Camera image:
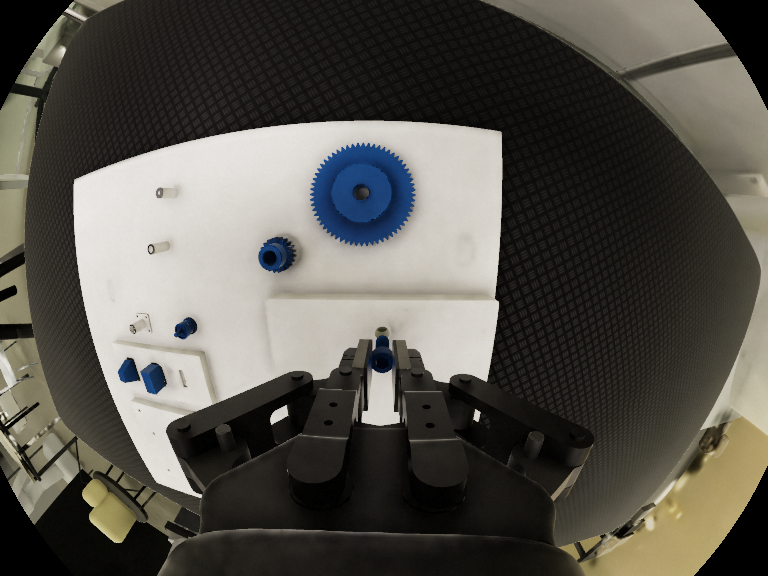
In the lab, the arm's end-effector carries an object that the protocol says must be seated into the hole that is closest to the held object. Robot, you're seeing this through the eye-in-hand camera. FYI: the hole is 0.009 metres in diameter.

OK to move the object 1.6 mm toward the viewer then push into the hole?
Yes. It's already straight, so go ahead.
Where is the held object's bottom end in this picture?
[382, 340]
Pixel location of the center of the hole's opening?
[382, 333]
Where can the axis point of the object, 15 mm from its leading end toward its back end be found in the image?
[382, 352]
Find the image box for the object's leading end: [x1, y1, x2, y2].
[375, 335, 388, 346]
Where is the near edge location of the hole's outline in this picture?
[381, 326]
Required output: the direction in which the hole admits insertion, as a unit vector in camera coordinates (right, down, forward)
[-0.02, -0.24, 0.97]
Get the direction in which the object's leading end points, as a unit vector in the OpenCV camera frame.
[0.00, -0.25, 0.97]
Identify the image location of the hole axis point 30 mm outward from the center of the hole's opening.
[383, 355]
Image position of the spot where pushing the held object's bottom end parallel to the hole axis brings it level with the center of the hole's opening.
[382, 335]
